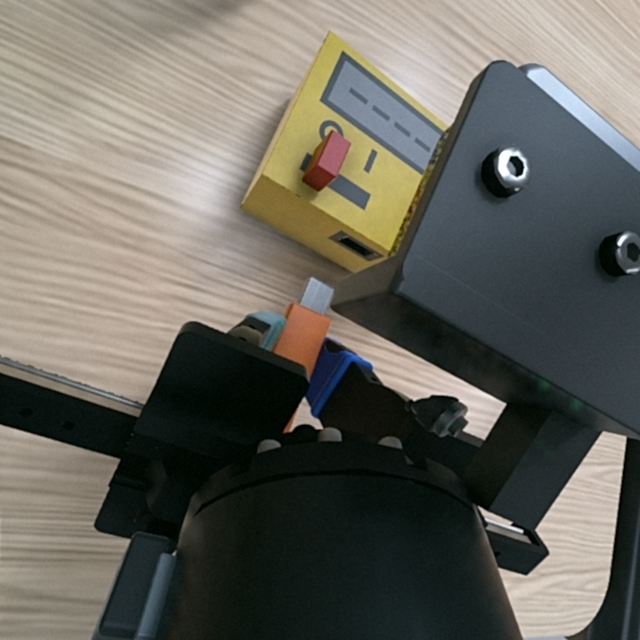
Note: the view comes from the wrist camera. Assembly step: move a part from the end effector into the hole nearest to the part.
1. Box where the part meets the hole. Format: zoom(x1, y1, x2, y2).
zoom(210, 150, 440, 380)
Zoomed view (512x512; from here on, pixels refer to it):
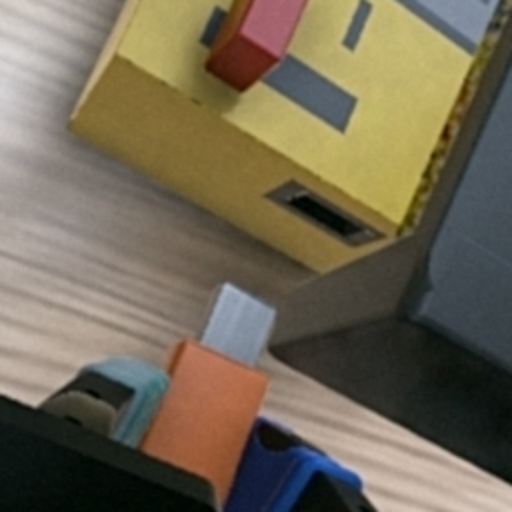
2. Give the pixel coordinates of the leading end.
(247, 294)
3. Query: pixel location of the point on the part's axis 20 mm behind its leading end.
(211, 385)
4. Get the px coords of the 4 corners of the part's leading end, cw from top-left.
(216, 283), (224, 278), (279, 305), (269, 309)
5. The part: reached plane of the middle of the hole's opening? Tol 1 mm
No
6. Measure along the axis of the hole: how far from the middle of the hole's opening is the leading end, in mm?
21.9 mm
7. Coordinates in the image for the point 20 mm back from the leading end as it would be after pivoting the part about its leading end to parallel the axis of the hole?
(210, 385)
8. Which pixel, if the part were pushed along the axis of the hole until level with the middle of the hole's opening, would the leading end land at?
(287, 198)
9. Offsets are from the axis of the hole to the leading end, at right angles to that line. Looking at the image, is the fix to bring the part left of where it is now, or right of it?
The fix is to bring it right.
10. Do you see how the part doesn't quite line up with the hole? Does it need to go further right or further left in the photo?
It needs to go further right.
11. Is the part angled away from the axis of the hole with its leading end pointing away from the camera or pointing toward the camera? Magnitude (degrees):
1° away
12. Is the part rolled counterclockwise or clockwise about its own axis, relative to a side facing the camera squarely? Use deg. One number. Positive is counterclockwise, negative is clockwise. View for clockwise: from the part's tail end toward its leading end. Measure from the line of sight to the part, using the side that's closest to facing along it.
-16
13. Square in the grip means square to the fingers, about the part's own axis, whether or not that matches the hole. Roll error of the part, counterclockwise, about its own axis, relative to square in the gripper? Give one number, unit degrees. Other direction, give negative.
-1
